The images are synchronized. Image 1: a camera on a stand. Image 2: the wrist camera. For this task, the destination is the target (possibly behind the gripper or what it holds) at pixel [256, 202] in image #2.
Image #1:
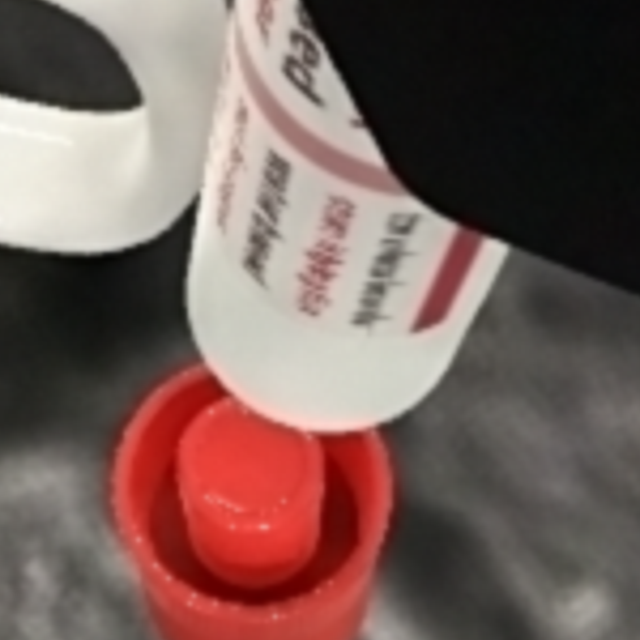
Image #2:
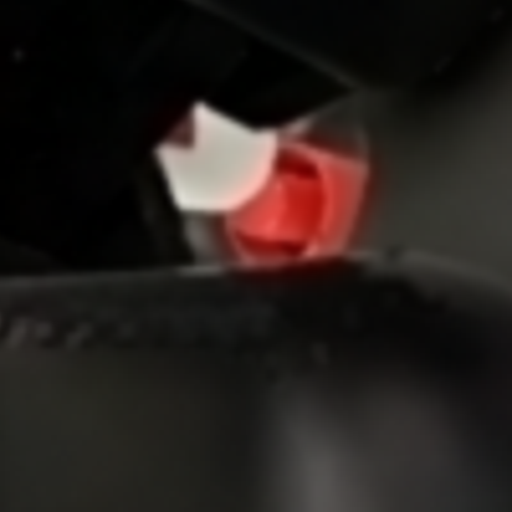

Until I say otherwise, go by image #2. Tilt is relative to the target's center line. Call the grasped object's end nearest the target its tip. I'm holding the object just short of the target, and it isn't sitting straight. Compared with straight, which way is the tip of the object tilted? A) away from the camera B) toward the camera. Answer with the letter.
A
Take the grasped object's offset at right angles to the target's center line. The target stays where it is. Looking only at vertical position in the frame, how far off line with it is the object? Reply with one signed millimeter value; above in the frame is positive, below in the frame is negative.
+6.4 mm
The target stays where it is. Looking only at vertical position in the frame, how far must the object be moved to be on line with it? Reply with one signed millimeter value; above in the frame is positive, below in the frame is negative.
-6.4 mm
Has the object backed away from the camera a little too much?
No
